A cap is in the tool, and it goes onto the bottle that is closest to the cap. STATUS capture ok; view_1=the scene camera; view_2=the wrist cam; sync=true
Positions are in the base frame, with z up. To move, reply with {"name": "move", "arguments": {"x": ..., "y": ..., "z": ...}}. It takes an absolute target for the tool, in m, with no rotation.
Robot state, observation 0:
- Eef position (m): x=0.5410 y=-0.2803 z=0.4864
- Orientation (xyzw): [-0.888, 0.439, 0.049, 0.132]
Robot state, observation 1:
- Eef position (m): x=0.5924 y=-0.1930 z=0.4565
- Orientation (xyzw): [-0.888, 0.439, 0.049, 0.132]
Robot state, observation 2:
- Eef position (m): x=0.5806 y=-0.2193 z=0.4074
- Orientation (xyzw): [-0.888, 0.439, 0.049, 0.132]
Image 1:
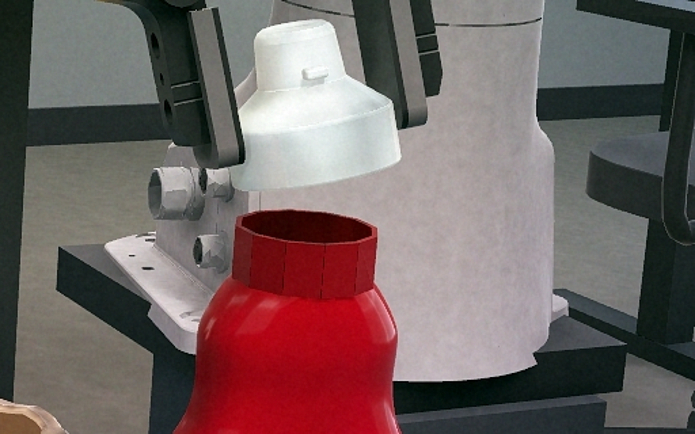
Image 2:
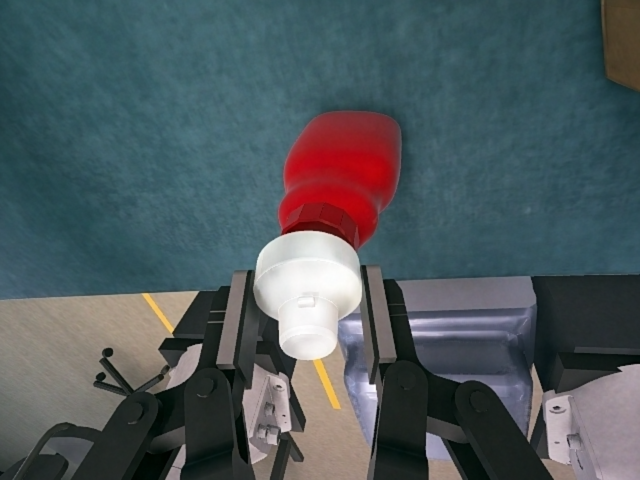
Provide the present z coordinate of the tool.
0.4074

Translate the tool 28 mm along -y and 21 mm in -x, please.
{"name": "move", "arguments": {"x": 0.5596, "y": -0.2473, "z": 0.4074}}
